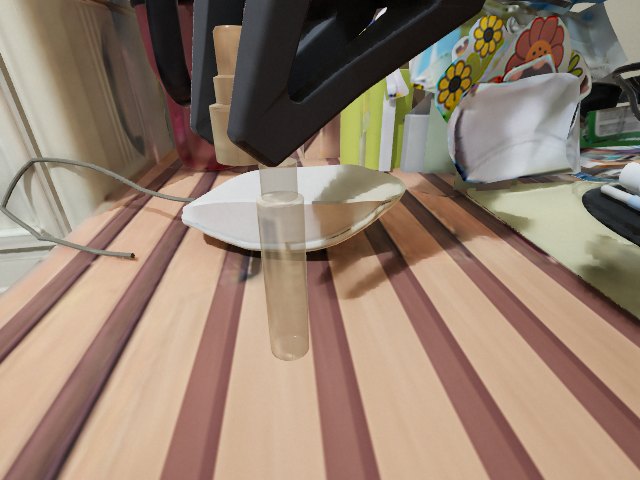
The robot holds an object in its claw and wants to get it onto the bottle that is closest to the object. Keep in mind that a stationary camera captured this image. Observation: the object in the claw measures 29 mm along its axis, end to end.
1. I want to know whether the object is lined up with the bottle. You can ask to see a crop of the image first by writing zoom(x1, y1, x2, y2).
zoom(110, 0, 350, 240)
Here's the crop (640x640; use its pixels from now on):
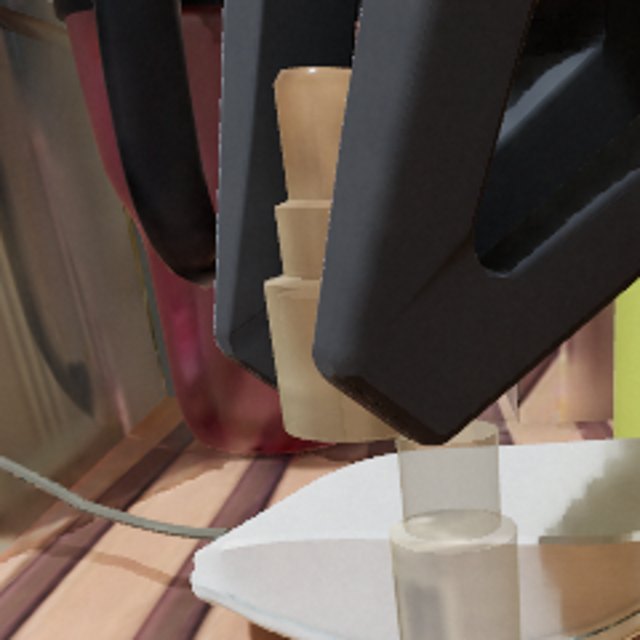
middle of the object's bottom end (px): x=359, y=424
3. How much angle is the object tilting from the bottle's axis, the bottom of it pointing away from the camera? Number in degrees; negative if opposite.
-1
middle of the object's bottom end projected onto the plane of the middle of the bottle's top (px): x=362, y=448
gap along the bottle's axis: 2.3 mm
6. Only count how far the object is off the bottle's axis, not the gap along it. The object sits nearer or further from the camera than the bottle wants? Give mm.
Nearer, 5.0 mm.
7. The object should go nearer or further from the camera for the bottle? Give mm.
Further, 5.0 mm.
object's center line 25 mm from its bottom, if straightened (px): x=328, y=127
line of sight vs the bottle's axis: 76°
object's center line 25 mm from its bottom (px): x=328, y=127
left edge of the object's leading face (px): x=284, y=428
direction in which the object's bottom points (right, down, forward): [0.01, 0.90, 0.44]
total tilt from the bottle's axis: 1°
